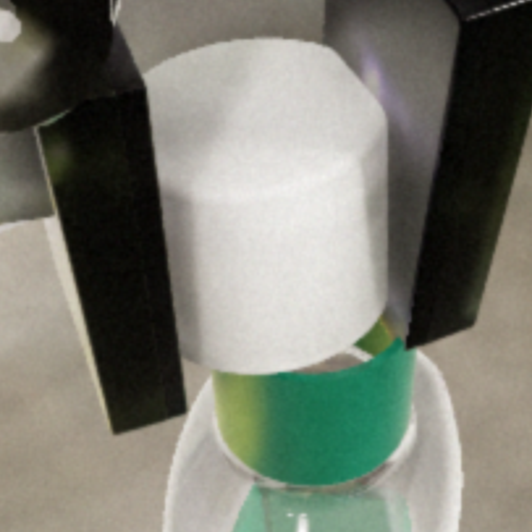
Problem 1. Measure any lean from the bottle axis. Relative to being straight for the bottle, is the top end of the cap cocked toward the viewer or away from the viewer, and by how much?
Away from the viewer, 4°
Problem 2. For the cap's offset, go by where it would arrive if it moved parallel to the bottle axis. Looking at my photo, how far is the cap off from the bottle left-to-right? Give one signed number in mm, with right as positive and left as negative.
-4.2 mm
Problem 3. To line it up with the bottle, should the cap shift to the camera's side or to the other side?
the camera's side
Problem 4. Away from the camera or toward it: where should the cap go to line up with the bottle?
Toward it
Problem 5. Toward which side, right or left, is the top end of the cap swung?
left
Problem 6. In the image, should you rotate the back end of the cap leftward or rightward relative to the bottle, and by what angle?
Rightward, 2°
